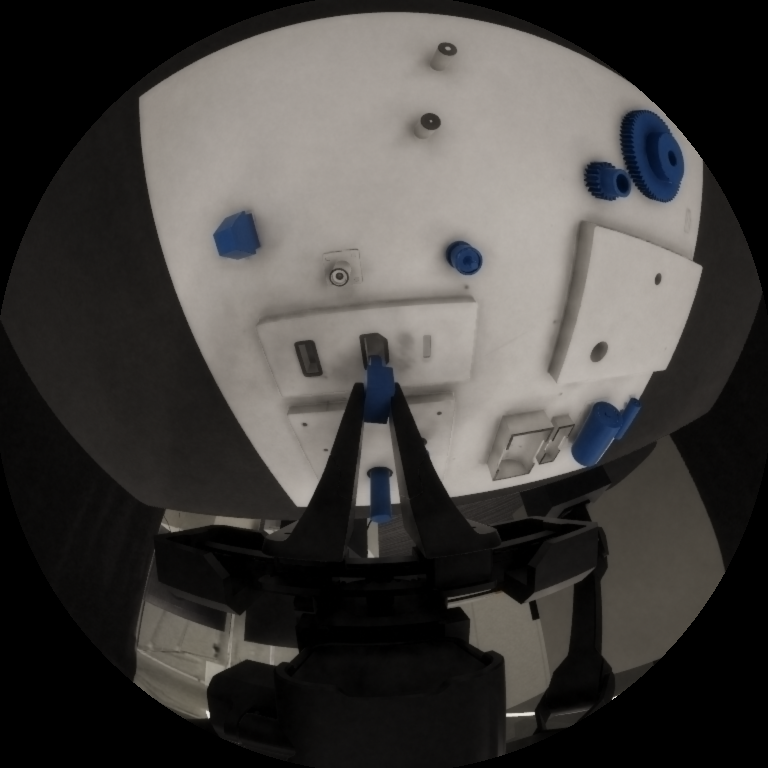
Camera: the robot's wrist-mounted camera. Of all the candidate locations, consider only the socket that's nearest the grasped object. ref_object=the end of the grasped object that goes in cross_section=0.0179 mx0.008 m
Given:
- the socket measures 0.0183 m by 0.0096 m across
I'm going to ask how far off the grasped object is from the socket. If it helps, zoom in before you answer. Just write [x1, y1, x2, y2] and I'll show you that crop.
[320, 320, 430, 430]
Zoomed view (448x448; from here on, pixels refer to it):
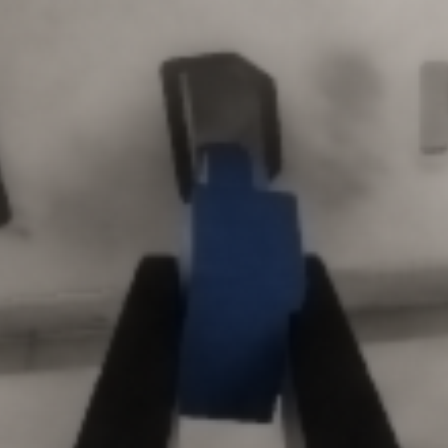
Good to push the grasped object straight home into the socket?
Not yet. Roll the grasped object 16 deg anticlockwise, as seen from its tail end. Shift the grasped object 5.9 mm toward the viewer. Then push it straight in.
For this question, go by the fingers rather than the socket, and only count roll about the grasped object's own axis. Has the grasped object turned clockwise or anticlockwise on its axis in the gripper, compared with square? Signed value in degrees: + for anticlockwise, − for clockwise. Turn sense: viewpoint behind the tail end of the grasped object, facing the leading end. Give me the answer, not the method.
-9
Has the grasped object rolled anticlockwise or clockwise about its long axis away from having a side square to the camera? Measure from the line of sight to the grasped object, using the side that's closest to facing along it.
clockwise
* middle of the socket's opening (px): [224, 130]
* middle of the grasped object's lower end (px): [227, 205]
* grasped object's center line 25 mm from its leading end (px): [234, 340]
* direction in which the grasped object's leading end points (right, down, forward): [-0.05, -0.63, 0.78]
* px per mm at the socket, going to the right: 7.7
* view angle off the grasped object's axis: 36 deg
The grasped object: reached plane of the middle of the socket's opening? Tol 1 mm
no
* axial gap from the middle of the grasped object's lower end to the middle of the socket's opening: 8.6 mm
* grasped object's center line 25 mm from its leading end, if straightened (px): [231, 340]
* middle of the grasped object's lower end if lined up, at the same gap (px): [225, 167]
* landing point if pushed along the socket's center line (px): [226, 168]
